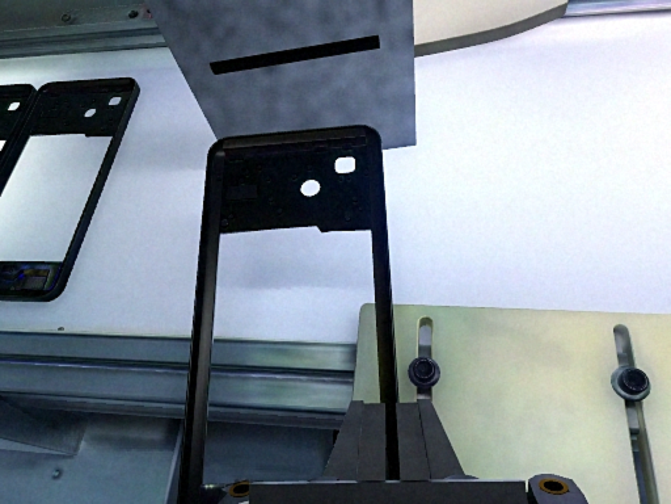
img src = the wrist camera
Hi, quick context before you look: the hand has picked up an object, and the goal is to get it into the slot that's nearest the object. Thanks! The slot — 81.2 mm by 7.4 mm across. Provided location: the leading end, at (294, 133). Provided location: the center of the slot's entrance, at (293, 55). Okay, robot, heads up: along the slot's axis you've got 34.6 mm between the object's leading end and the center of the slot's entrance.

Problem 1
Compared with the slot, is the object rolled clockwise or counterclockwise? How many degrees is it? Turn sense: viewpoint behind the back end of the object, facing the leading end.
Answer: Clockwise, 2 degrees
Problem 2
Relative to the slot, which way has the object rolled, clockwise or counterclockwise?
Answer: Clockwise
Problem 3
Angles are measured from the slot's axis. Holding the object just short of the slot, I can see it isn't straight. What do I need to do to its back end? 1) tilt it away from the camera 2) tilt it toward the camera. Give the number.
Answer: 2
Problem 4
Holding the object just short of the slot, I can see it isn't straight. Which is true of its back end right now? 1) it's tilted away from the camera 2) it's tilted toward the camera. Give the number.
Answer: 1
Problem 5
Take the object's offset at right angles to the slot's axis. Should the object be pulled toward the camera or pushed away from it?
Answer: pulled
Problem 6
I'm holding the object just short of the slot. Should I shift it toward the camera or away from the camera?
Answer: I should shift it toward the camera.
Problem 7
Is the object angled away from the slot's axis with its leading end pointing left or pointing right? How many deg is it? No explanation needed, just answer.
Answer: Right, 1 degree
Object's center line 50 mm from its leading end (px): (293, 231)
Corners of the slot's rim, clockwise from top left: (208, 62), (378, 34), (380, 48), (214, 75)
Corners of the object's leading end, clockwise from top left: (218, 136), (369, 122), (370, 131), (222, 144)
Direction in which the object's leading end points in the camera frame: [-0.02, -0.93, 0.38]
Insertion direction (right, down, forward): [-0.05, -0.87, 0.50]
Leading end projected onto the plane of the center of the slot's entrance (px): (293, 81)
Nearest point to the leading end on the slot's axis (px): (294, 108)
